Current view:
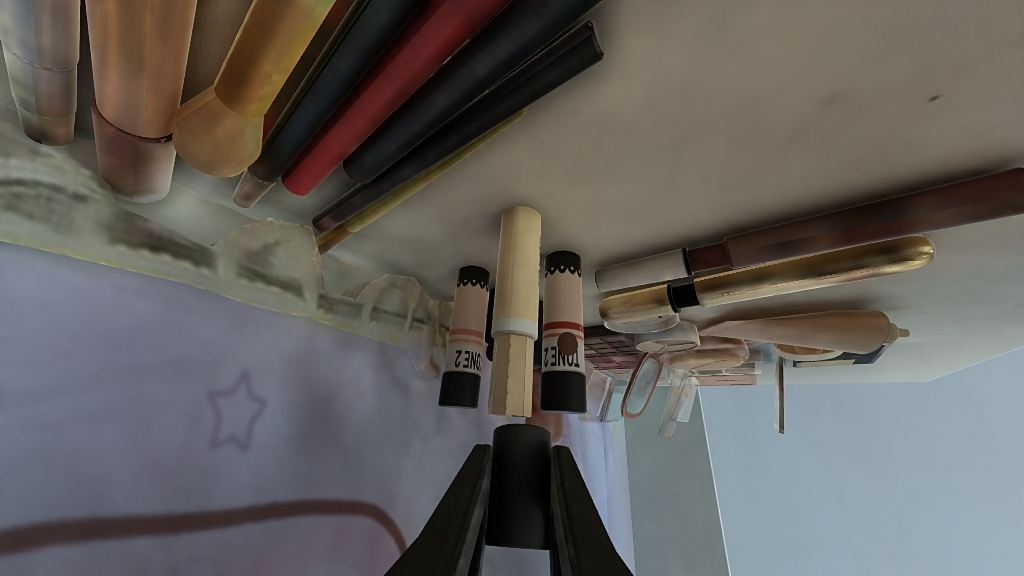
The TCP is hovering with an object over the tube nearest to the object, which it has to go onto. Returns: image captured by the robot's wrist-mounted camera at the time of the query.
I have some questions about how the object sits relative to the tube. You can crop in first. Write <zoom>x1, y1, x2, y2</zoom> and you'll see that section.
<zoom>420, 390, 600, 570</zoom>
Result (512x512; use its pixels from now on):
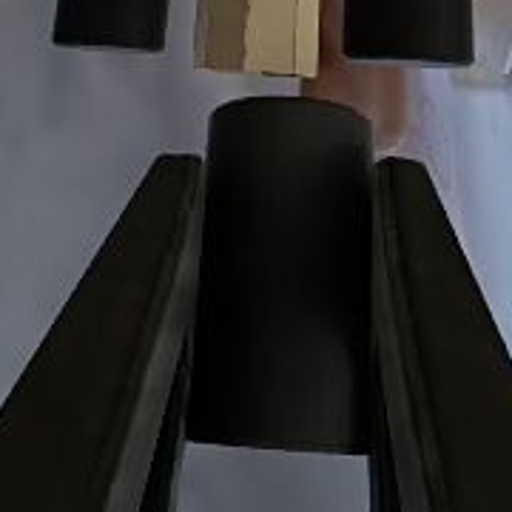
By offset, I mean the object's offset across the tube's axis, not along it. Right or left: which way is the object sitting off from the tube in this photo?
right
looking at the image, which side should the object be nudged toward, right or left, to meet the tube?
left
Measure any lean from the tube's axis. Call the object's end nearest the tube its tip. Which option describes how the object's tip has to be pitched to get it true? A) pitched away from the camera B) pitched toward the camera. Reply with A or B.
B
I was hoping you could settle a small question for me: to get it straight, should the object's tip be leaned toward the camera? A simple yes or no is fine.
Yes
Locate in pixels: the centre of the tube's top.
(254, 73)
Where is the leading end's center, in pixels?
(291, 117)
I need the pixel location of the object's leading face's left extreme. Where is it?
(209, 112)
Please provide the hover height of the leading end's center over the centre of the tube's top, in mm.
4.4 mm
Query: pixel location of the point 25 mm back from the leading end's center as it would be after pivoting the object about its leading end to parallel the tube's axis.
(279, 386)
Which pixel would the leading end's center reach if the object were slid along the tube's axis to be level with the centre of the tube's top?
(293, 76)
